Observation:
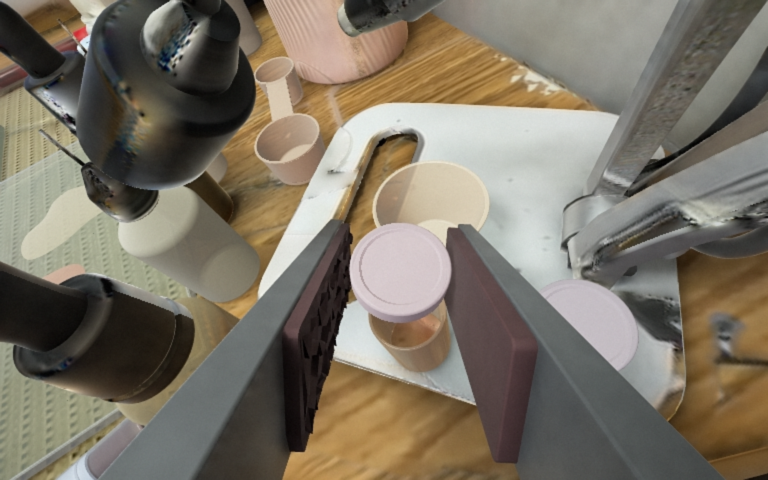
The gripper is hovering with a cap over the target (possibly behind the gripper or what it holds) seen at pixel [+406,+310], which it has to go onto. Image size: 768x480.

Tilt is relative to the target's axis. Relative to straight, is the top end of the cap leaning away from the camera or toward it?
It leans 6 degrees toward the camera.
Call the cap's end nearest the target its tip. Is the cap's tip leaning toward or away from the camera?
It's leaning away from the camera.
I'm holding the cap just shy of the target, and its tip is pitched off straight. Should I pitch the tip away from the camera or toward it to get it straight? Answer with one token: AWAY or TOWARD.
TOWARD
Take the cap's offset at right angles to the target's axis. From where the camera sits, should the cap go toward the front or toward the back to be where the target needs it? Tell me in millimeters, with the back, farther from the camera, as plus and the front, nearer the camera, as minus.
-3.6 mm
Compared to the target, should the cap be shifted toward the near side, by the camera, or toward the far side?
Toward the near side, 3.6 mm.
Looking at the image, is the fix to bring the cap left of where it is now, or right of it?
The fix is to bring it left.
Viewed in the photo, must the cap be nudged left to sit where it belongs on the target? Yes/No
Yes
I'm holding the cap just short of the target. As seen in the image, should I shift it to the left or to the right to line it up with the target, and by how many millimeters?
To the left, 1.8 mm
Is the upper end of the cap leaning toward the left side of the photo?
No
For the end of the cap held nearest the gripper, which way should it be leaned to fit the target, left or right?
left
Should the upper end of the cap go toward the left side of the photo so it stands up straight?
Yes
